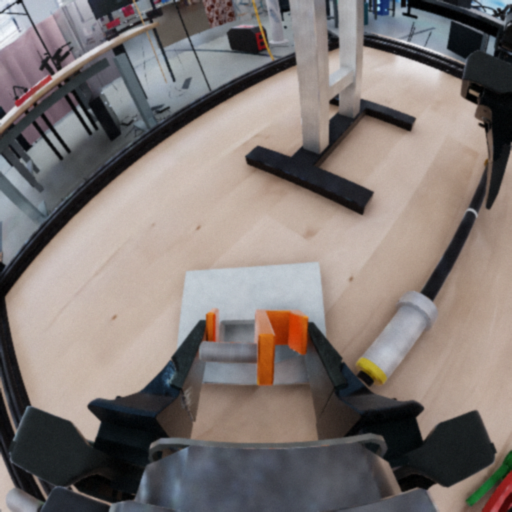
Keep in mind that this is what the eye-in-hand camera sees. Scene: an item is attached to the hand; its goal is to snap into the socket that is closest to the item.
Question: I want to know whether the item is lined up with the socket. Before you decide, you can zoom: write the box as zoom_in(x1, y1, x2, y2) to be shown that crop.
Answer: zoom_in(170, 210, 360, 400)
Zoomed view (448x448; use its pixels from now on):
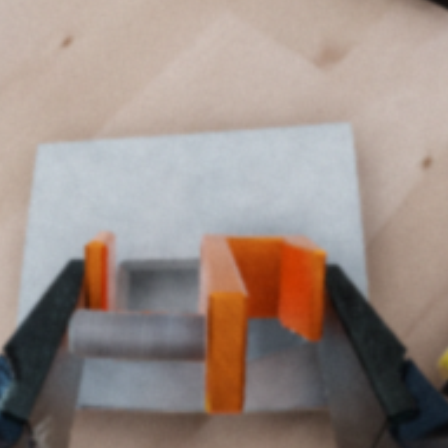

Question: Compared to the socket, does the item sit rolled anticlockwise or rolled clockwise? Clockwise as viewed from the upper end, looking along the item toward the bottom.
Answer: clockwise

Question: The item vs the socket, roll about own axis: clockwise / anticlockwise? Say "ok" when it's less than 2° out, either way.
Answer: clockwise

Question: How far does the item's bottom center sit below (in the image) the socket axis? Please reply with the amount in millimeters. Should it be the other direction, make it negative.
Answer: -4.6

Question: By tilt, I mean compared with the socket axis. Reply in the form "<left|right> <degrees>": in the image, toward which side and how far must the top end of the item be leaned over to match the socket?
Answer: left 10

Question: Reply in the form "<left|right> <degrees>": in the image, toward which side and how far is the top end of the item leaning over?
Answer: right 10

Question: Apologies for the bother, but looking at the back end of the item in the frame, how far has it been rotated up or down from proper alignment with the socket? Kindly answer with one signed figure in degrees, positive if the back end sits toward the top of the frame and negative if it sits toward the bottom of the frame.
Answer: -26°

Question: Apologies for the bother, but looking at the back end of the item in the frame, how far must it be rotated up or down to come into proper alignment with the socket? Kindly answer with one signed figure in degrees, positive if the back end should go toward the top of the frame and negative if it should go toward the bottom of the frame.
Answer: +26°

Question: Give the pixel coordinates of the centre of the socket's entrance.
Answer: [217, 309]

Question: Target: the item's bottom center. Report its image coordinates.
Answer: [200, 283]

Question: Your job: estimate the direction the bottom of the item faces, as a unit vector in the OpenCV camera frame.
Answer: [-0.02, 0.06, 1.00]

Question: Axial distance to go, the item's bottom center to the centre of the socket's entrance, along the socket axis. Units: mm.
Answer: Can't tell exactly when looking along the axis: roughly 0 to 14 mm. A side view would help.

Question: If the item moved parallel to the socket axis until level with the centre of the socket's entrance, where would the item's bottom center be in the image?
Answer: [207, 292]

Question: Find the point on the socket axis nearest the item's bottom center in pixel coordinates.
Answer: [211, 301]

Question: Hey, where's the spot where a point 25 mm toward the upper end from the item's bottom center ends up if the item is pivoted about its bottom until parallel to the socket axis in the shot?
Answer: [180, 256]
